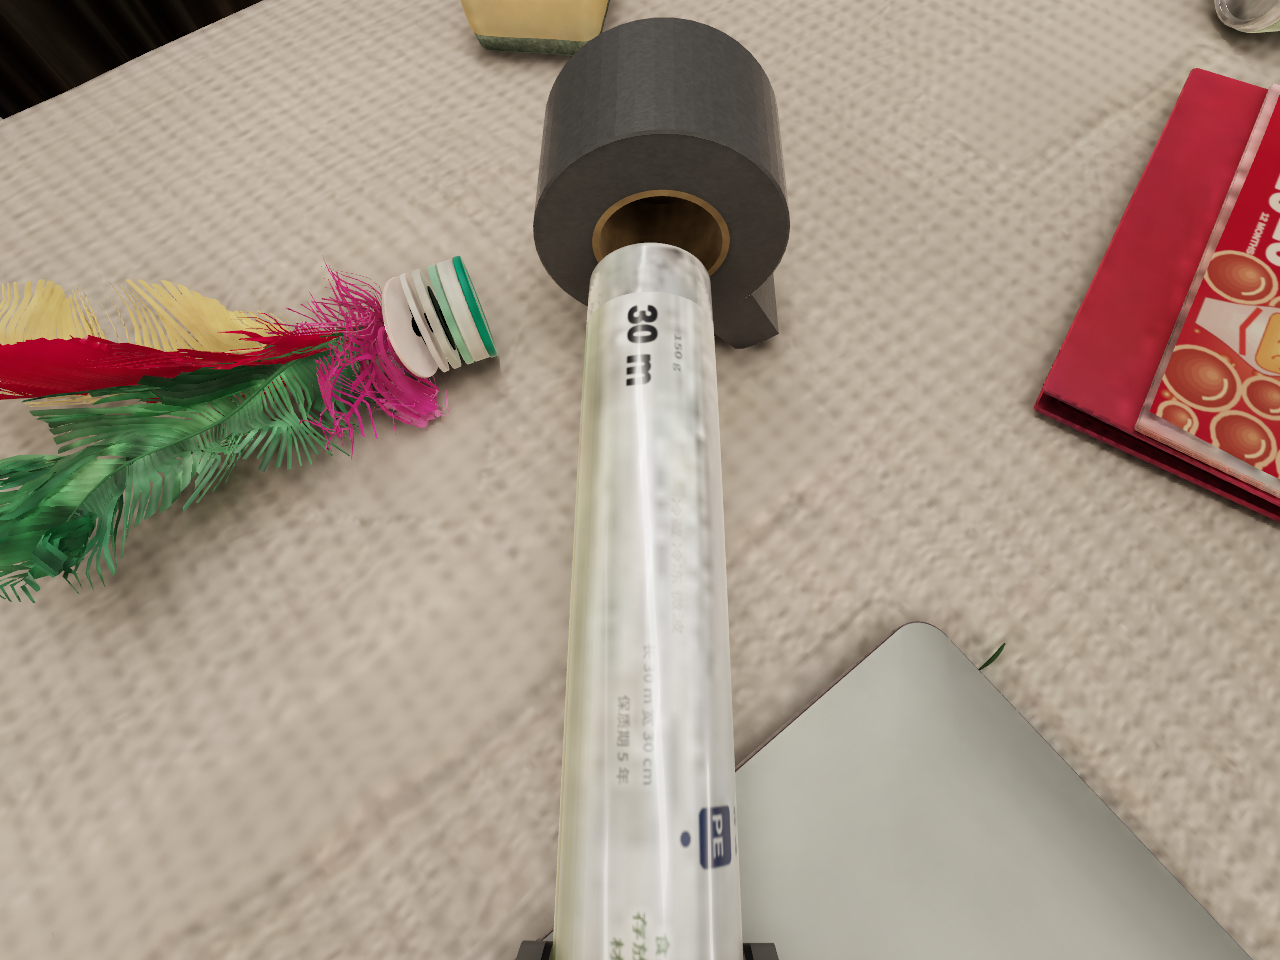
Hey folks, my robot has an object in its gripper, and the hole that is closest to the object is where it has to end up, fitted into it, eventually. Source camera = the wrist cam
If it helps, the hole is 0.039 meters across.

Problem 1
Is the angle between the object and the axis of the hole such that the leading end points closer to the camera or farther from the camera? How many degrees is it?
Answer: Closer, 1 deg
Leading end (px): (649,283)
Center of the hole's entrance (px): (660,246)
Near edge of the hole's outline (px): (661,196)
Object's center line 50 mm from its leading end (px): (649,428)
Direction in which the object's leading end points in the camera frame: [0.01, -0.92, 0.38]
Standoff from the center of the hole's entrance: 14.9 mm
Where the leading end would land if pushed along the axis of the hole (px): (650,246)
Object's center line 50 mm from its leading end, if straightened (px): (648,427)
